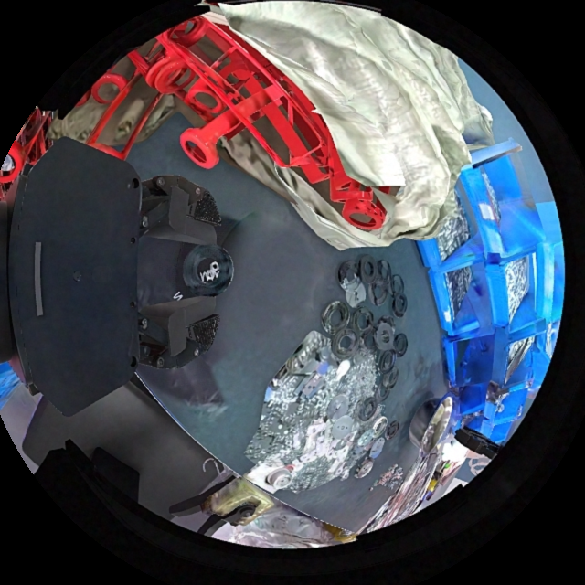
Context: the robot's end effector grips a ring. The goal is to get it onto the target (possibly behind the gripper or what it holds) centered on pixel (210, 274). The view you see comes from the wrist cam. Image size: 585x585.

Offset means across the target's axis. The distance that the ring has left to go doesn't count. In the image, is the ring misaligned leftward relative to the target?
Yes
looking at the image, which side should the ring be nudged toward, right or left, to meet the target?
right
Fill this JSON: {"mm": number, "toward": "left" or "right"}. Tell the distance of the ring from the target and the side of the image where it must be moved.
{"mm": 5, "toward": "right"}
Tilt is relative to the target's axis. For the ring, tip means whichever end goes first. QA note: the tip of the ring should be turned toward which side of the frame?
Left
